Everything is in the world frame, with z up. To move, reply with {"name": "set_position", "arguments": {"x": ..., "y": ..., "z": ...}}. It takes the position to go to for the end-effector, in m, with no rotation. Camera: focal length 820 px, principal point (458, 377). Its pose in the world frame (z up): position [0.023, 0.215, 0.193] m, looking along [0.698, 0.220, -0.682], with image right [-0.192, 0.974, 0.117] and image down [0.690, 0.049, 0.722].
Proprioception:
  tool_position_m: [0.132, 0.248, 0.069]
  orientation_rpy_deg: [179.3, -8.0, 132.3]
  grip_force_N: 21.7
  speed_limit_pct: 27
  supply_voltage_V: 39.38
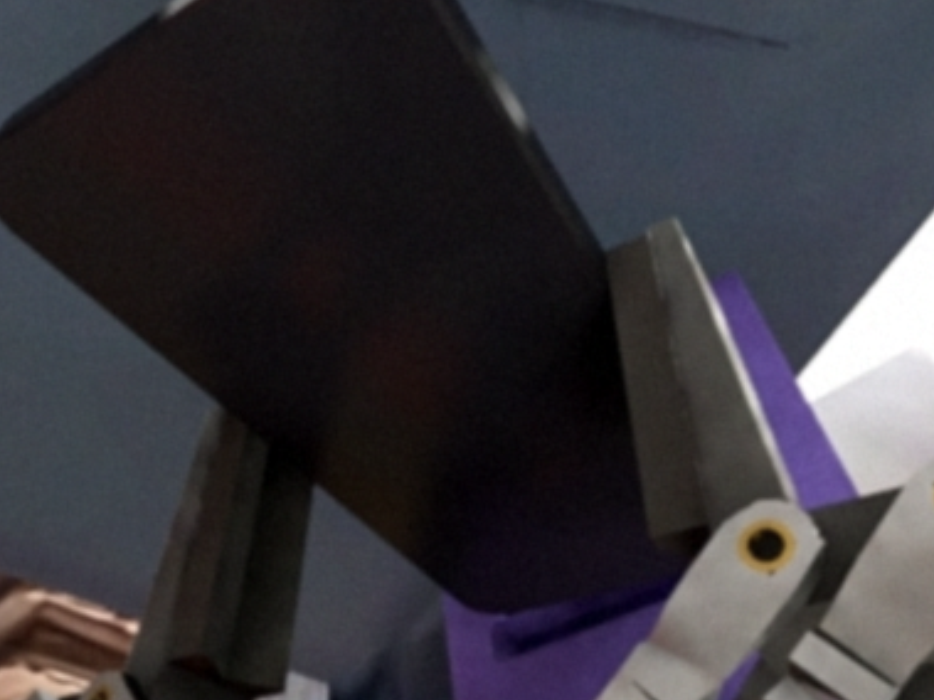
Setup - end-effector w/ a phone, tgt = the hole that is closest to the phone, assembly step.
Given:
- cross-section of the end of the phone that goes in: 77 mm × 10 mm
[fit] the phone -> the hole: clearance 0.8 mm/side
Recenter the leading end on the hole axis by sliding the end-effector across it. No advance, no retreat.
{"name": "set_position", "arguments": {"x": 0.133, "y": 0.247, "z": 0.070}}

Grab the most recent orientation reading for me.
[179.3, -8.0, 132.3]

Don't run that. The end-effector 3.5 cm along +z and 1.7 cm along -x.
{"name": "set_position", "arguments": {"x": 0.115, "y": 0.248, "z": 0.104}}
